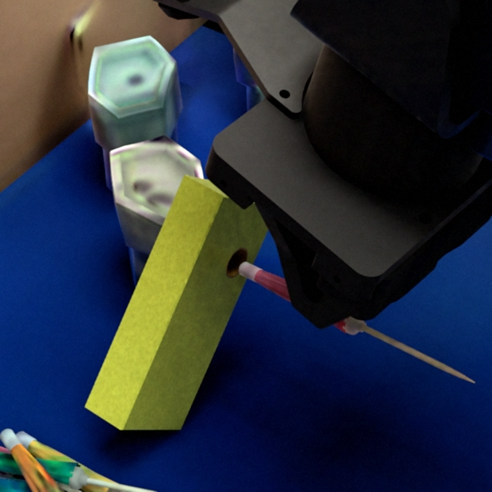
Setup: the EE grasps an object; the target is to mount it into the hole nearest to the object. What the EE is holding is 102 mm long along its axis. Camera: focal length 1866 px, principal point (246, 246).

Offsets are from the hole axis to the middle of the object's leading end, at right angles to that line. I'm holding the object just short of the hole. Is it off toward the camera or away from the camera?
It's off away from the camera.

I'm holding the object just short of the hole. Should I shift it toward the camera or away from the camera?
I should shift it toward the camera.

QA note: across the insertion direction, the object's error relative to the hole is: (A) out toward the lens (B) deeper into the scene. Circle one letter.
B

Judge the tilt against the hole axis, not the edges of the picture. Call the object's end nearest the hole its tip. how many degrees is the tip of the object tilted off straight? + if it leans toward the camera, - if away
-3.6°

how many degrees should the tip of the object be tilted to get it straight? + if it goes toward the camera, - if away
+3.6°

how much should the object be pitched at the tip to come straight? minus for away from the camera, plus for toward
+3.6°

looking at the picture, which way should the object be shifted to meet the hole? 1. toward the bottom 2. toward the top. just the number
2

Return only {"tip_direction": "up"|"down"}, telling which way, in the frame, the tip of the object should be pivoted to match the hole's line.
{"tip_direction": "up"}
